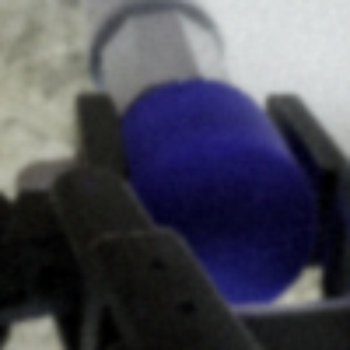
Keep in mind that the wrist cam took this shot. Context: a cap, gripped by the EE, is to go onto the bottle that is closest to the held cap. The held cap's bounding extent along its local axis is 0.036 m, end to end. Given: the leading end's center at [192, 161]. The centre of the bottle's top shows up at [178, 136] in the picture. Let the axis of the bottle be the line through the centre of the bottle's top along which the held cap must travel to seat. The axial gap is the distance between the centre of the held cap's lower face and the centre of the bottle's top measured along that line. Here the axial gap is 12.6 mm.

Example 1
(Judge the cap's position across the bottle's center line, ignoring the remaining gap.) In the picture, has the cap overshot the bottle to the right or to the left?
It has overshot to the right.

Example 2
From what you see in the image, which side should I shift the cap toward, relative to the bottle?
The left

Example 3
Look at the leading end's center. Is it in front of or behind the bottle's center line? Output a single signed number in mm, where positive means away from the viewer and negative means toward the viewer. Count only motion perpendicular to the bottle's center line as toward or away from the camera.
-2.1

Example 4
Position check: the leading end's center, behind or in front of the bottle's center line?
In front

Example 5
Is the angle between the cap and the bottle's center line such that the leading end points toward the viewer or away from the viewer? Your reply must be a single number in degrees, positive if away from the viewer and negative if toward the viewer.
11

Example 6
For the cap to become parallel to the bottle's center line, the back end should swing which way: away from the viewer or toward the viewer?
Away
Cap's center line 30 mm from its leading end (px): [221, 235]
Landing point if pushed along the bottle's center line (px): [181, 127]
